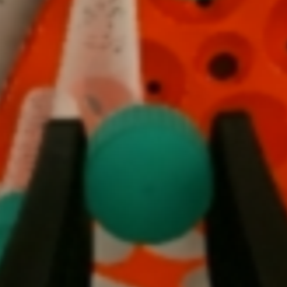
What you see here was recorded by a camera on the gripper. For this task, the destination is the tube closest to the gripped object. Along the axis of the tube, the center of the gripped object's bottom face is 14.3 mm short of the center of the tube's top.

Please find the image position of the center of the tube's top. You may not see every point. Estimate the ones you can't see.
(97, 113)
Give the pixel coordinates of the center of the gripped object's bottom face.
(146, 163)
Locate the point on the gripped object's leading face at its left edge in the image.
(83, 163)
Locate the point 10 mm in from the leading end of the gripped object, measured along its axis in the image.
(147, 187)
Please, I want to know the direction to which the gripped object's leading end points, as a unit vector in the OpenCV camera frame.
[0.05, -0.31, 0.95]
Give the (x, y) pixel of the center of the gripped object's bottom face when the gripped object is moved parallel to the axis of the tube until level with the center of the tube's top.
(144, 122)
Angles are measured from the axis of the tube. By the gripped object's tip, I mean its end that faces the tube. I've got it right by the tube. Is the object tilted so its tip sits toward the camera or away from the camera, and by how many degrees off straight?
Tip away from the camera, 11°
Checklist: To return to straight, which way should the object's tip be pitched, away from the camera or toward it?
The tip should be pitched 11° toward the camera.
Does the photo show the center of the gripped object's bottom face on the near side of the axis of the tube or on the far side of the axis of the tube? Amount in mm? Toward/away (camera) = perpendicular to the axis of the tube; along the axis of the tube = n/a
far side, 1.9 mm
